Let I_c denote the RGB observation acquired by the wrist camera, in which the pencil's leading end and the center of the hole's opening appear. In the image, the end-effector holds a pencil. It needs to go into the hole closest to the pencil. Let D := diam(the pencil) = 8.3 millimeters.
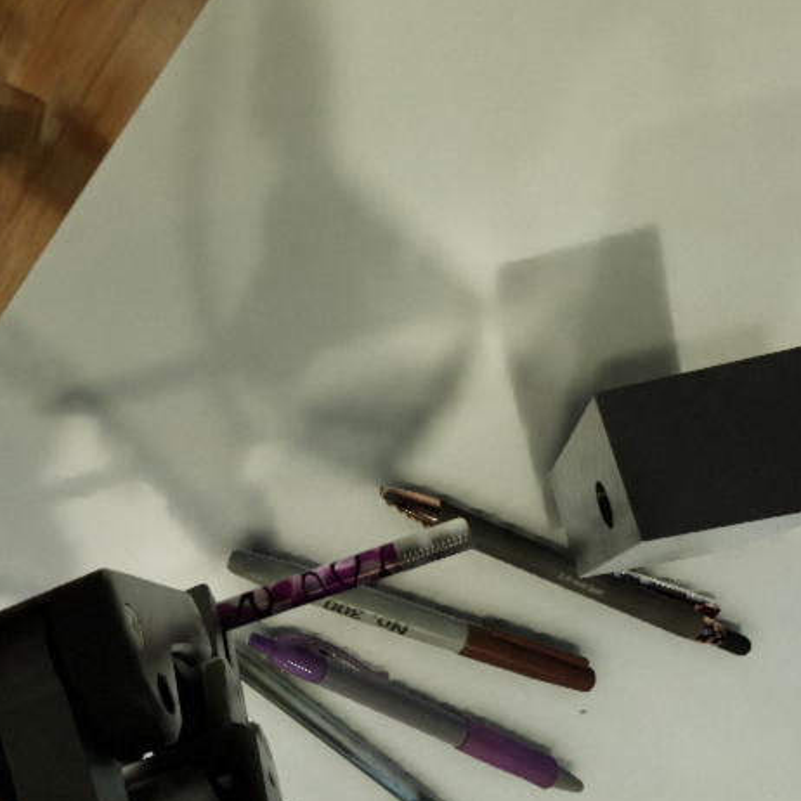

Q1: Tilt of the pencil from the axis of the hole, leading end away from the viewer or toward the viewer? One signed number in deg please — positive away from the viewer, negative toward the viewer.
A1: +2

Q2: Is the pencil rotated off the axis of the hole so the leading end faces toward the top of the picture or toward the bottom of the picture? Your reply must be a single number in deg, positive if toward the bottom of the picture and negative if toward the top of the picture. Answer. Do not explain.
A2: -8

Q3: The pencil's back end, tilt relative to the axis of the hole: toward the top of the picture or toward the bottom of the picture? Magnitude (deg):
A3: down, 8 degrees
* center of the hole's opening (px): [604, 504]
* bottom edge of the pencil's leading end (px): [475, 547]
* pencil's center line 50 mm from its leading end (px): [281, 596]
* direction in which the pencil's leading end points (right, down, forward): [0.93, -0.35, -0.13]
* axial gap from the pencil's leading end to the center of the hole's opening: 32.5 mm
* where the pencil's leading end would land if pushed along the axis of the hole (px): [606, 504]
